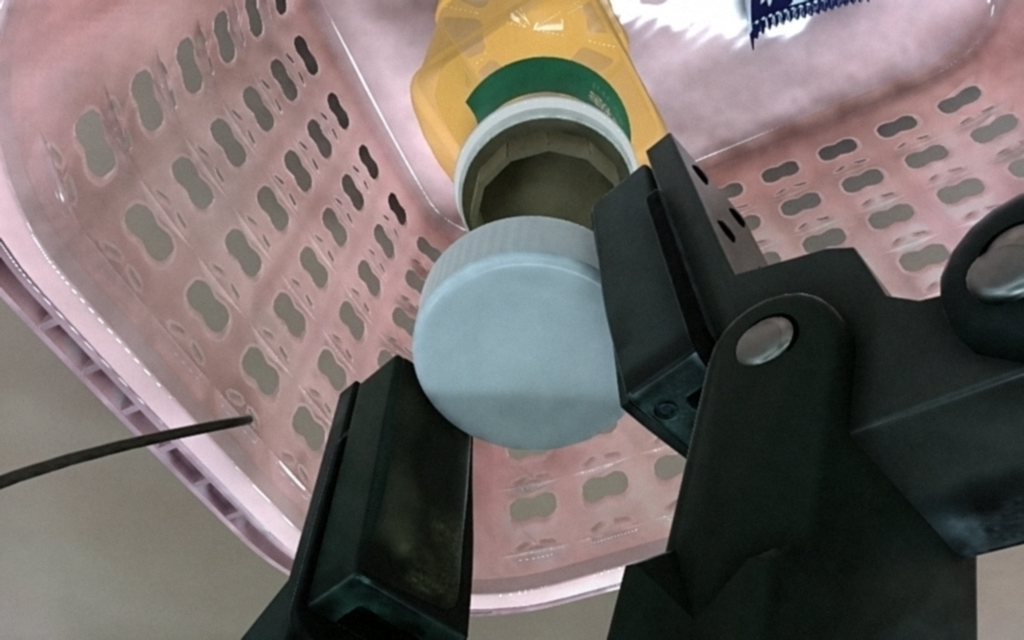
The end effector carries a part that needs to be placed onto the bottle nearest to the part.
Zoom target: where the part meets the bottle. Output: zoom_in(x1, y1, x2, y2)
zoom_in(320, 10, 800, 490)
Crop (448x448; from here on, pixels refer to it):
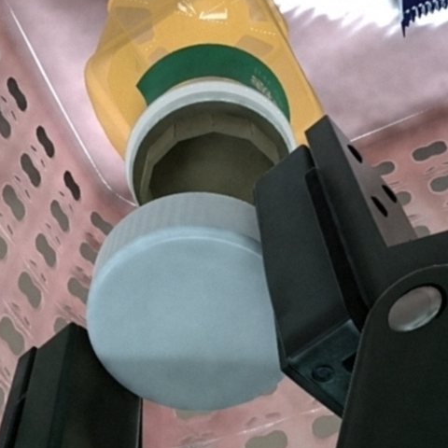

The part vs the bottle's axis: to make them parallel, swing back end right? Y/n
yes

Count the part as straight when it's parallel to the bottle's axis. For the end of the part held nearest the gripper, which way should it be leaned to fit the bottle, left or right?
right

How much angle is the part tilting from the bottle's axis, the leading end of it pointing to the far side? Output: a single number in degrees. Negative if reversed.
4

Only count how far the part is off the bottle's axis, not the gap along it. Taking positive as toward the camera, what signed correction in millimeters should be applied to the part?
-1 mm

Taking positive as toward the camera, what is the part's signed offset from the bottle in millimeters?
+1 mm

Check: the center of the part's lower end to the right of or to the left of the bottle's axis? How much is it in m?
0.004 m left

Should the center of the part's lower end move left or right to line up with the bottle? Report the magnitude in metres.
0.004 m right
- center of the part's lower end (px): (198, 289)
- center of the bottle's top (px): (213, 195)
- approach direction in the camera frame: [0.00, -0.57, 0.82]
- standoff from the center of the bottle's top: 0.038 m
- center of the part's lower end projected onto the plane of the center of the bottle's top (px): (194, 194)
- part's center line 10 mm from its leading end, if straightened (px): (200, 322)
